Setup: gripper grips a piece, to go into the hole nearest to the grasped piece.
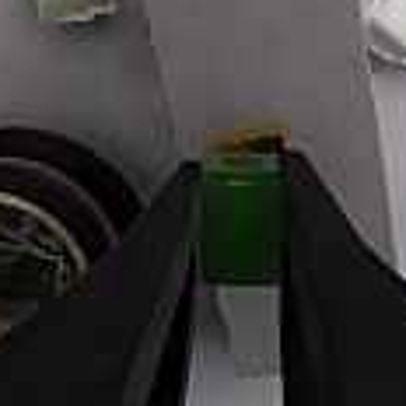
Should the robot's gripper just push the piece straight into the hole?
Not yet. Tilt the piece's back end 3° to the right, pivoting on its leading end. Roll it 11° anticlockwise, as seen from its back end. Move the piece 0.3 cm to the right and 0.3 cm further from the camera. Then slide it straight in.
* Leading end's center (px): [240, 206]
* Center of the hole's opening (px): [257, 192]
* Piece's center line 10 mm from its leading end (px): [239, 235]
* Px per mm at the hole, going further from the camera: 4.7
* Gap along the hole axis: 0.9 cm
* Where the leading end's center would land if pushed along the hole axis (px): [238, 182]
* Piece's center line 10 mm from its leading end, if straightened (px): [243, 236]
